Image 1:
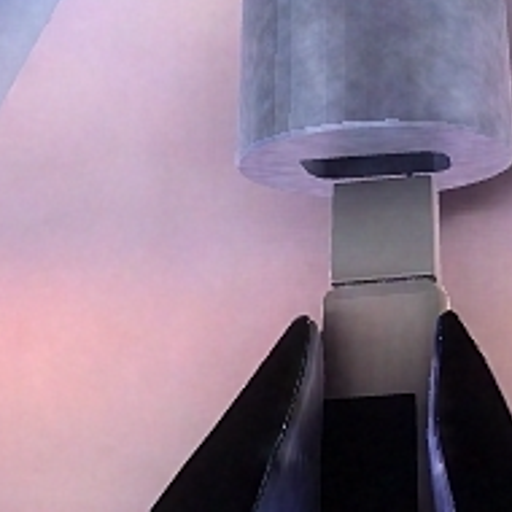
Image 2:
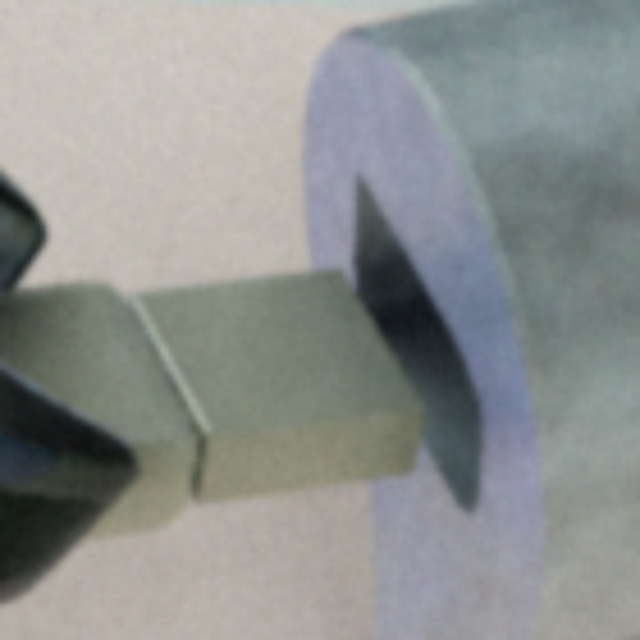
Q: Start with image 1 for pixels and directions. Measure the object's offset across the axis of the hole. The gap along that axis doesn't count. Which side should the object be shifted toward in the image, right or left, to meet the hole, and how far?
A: Left, 0.8 mm

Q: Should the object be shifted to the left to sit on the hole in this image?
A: Yes

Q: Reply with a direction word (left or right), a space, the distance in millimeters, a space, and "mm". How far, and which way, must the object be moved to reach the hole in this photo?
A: left 0.8 mm

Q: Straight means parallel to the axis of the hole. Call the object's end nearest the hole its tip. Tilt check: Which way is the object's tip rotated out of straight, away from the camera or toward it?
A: The tip is rotated 8° away from the camera.

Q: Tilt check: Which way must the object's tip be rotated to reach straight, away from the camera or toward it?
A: The tip must be rotated 8° toward the camera.

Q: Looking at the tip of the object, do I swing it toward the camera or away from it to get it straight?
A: Toward

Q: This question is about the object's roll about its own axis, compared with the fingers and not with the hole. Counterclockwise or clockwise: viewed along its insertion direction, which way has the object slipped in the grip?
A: It has slipped counterclockwise in the grip.

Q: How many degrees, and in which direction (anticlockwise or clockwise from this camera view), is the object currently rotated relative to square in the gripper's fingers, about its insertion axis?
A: 6°, anticlockwise

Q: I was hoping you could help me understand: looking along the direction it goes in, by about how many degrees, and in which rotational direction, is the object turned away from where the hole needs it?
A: 4° counterclockwise

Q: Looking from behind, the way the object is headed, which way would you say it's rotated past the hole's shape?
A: Counterclockwise.

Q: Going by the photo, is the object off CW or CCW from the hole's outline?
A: It's off 4° CCW.
